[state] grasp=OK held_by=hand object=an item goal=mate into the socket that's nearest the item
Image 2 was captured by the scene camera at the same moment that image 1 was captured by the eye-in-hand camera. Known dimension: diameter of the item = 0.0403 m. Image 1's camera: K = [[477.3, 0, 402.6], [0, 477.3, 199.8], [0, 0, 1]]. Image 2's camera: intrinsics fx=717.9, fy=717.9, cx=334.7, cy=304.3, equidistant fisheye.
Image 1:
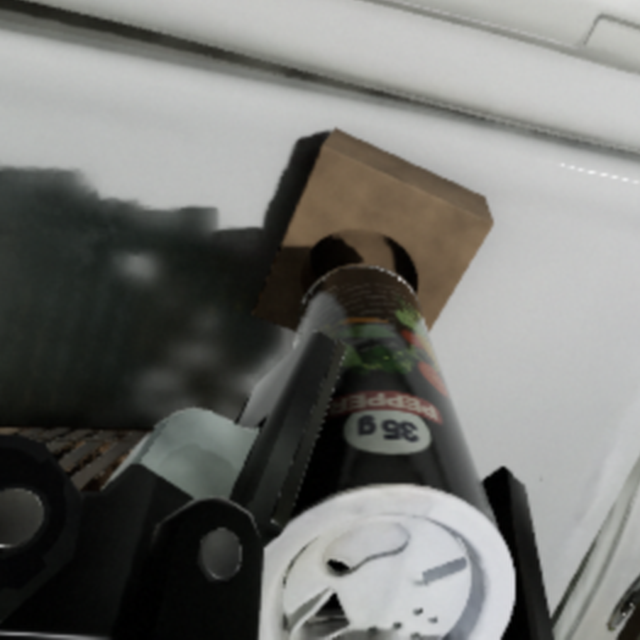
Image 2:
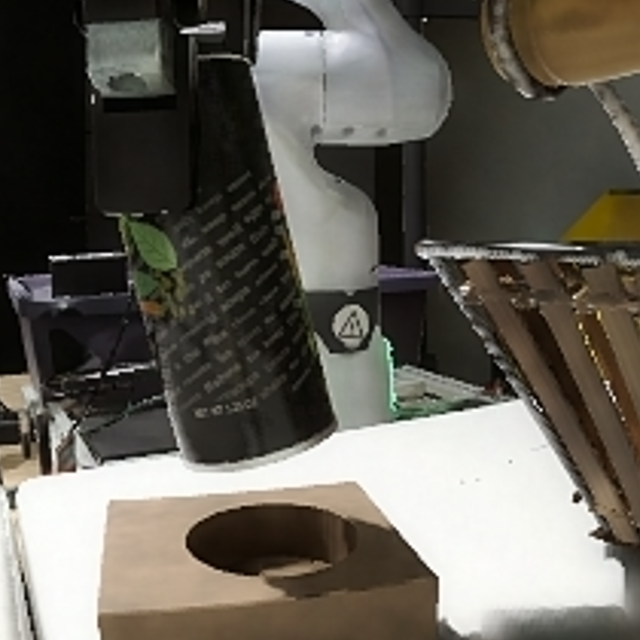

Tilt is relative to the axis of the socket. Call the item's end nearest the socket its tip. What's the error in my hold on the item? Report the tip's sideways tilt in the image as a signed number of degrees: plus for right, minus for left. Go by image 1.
-6°
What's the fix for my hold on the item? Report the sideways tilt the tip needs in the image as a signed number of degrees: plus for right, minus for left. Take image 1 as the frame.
6°
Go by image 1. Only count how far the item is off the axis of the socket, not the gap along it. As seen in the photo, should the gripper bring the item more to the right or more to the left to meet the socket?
It should bring it more to the left.
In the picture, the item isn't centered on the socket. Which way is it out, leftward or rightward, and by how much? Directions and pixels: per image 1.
Rightward, 3.3 mm
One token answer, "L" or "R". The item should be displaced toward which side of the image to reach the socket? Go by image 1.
L
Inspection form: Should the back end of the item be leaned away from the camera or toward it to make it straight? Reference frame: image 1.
The back end should be leaned 11° away from the camera.
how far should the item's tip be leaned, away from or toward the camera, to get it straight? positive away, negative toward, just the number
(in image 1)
-11°
